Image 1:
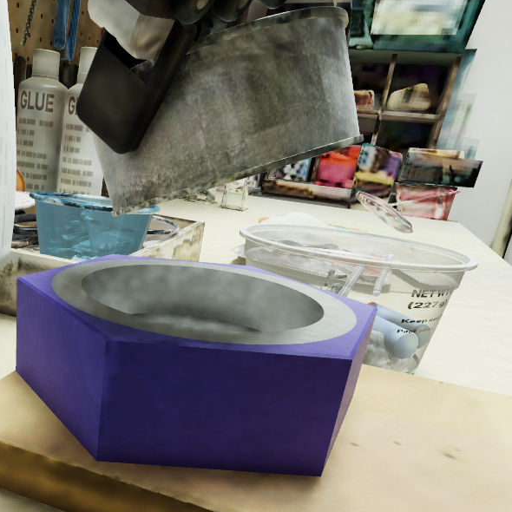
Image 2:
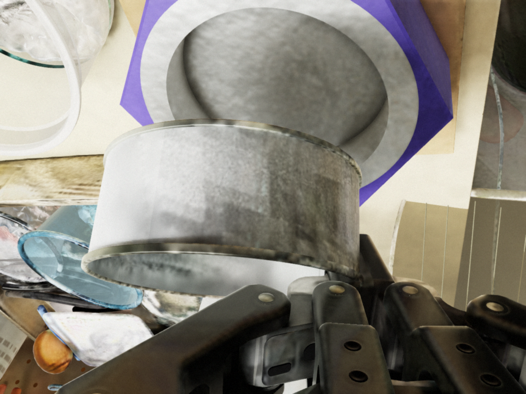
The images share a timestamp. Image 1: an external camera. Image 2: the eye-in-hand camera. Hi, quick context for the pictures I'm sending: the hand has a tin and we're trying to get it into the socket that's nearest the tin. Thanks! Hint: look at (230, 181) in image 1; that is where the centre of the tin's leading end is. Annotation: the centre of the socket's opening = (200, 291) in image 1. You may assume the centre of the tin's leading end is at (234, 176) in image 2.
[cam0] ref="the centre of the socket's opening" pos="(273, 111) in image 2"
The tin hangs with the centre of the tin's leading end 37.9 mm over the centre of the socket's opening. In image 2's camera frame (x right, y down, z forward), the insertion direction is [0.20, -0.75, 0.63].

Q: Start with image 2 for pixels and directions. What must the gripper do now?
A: Swing the tin's back end 11° left and 19° closer to the camera, pivoting on its leading end. Move the tin 6.8 mm right. Then slide it straight in.
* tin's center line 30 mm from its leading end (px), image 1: (210, 88)
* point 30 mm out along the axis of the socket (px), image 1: (212, 205)
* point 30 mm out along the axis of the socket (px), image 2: (258, 167)
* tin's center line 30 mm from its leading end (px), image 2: (226, 264)
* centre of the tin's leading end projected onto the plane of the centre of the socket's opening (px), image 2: (257, 105)
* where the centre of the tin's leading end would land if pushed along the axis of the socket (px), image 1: (213, 290)
